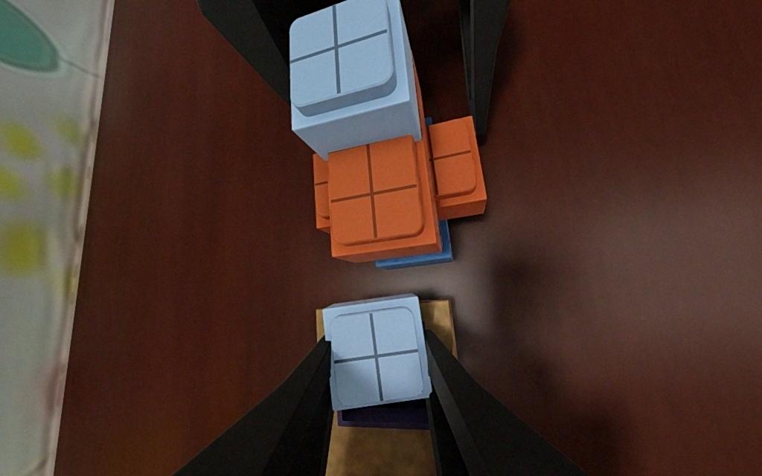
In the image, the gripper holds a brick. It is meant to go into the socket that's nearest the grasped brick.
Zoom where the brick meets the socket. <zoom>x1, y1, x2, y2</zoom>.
<zoom>270, 226, 520, 476</zoom>
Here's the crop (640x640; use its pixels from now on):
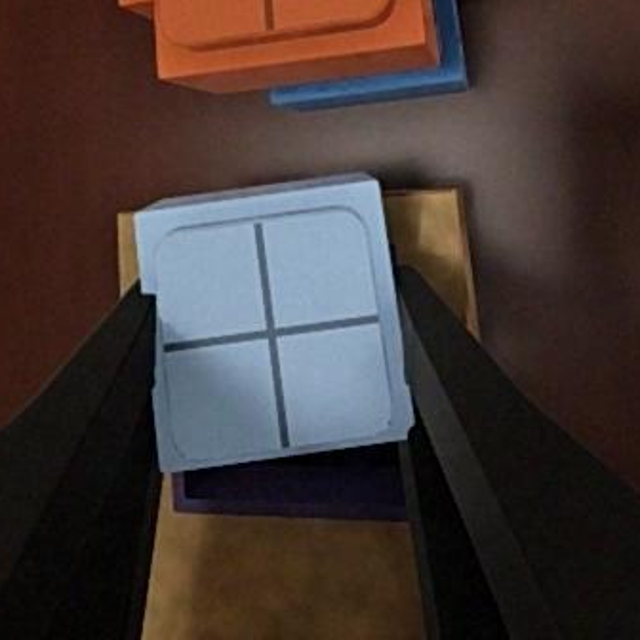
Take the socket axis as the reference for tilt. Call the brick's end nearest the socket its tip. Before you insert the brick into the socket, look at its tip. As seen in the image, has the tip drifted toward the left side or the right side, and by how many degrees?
The left side, 16 degrees
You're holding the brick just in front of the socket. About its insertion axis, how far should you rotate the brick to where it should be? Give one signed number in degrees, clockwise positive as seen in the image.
+3°
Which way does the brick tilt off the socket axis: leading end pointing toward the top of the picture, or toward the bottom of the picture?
Up
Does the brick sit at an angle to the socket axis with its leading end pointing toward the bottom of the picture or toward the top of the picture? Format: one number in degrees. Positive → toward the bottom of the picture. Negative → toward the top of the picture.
-2
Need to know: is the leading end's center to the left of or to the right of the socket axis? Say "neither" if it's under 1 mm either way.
neither
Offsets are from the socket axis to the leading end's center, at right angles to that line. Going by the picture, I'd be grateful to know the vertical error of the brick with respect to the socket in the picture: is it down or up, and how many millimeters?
Up, 14 mm
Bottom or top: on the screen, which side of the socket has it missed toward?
top
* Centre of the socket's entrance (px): x=283, y=379
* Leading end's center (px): x=274, y=291
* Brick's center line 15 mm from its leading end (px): x=272, y=315
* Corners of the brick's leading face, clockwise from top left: x=158, y=199, x=363, y=171, x=395, y=386, x=182, y=416
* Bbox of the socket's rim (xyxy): [174, 257, 408, 506]
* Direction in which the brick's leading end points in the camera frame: [0.01, 0.14, 0.99]
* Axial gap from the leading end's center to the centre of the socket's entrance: 6 mm
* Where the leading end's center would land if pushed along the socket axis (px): x=286, y=284
